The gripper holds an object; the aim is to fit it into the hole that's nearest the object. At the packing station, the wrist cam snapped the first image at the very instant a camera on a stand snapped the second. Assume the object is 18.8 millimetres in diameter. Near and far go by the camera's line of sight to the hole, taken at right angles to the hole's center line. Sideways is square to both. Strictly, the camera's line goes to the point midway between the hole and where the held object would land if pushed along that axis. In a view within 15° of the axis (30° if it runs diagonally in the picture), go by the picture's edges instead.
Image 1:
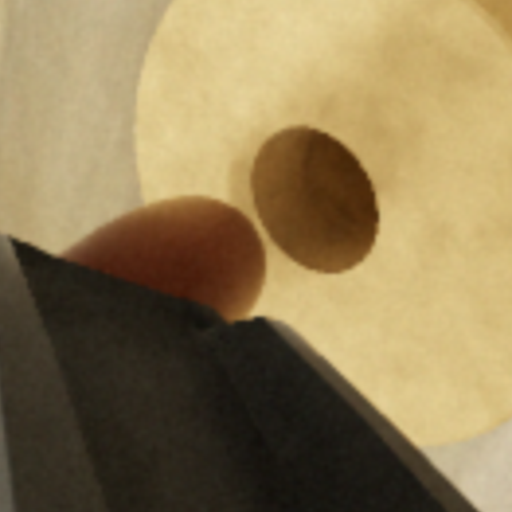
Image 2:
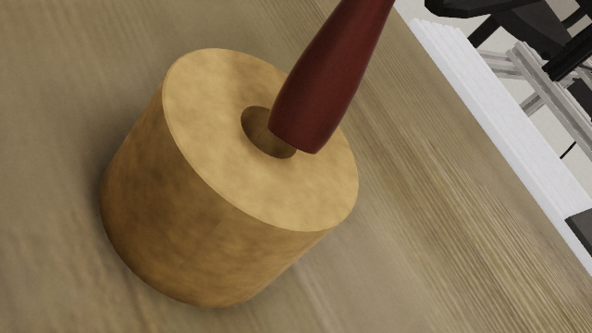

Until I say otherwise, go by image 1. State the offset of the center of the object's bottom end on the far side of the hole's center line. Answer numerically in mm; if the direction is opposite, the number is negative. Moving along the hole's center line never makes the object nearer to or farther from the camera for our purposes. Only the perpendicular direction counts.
12.1
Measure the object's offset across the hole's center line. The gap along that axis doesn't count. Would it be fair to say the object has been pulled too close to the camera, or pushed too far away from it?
pushed
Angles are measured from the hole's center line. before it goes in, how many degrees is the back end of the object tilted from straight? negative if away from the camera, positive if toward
+27°
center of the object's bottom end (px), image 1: x=208, y=258
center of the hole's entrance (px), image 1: x=311, y=200
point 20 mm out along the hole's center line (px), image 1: x=208, y=254
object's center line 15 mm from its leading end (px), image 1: x=167, y=282
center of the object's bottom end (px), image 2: x=290, y=140
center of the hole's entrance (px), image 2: x=269, y=131
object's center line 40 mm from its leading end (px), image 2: x=364, y=10
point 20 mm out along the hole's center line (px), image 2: x=307, y=88
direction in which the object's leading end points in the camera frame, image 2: [-0.49, 0.85, 0.21]
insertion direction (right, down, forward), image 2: [-0.56, 0.58, 0.59]
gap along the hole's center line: 10.0 mm
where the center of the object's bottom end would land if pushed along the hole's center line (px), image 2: x=271, y=161
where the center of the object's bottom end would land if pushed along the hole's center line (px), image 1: x=256, y=233
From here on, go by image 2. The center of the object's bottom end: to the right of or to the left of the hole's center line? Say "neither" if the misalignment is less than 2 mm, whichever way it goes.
right
